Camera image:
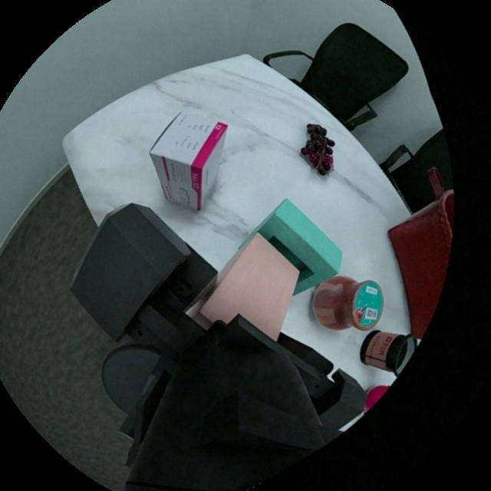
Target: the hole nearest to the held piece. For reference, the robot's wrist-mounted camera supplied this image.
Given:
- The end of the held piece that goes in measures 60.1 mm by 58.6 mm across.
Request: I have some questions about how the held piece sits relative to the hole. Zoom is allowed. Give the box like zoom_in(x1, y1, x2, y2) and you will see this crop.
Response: zoom_in(190, 180, 370, 360)
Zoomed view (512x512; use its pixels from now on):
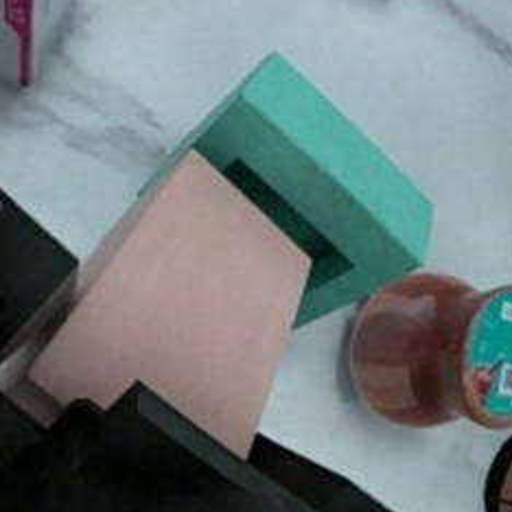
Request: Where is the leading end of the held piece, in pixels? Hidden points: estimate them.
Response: x=205, y=244
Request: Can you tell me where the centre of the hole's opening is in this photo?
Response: x=251, y=247
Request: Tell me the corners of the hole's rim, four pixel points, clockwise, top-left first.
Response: x=157, y=229, x=237, y=156, x=357, y=266, x=261, y=317
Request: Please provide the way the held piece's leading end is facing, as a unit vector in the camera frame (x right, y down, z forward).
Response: [0.39, -0.52, 0.76]
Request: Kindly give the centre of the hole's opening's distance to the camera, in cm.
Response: 21.7 cm
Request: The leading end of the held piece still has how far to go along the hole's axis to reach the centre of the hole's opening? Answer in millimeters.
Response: 11 mm
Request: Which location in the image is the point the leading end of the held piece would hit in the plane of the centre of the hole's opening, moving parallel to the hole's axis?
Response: x=217, y=226
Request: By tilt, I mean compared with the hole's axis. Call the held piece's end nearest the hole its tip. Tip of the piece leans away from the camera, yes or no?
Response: Yes
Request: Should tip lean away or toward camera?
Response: toward
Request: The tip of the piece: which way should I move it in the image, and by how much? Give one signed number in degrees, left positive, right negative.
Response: -2°
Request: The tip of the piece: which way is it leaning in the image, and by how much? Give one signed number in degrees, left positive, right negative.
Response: 2°
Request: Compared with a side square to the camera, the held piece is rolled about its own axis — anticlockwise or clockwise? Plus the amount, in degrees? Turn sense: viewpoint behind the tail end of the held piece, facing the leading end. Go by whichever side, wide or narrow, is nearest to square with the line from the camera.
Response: Clockwise, 18 degrees
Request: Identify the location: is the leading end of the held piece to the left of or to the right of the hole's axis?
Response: Left
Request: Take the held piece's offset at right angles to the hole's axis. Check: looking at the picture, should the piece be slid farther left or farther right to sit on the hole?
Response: Farther right
